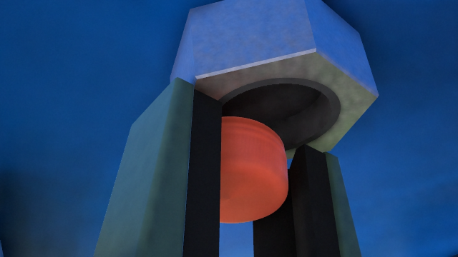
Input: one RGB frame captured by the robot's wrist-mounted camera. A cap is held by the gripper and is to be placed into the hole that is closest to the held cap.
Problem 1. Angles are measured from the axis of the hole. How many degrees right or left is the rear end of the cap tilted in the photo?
5.9° left.
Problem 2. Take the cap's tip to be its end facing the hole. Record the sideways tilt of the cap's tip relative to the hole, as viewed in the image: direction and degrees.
Right, 5.9°
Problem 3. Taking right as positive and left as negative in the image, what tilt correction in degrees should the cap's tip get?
-5.9°
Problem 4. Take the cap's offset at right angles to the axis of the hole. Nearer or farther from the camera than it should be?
farther
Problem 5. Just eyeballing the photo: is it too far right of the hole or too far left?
It's too far left.
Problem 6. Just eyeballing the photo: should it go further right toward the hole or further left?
It should go further right.
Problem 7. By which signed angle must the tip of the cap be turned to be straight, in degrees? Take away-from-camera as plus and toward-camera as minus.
-8.1°
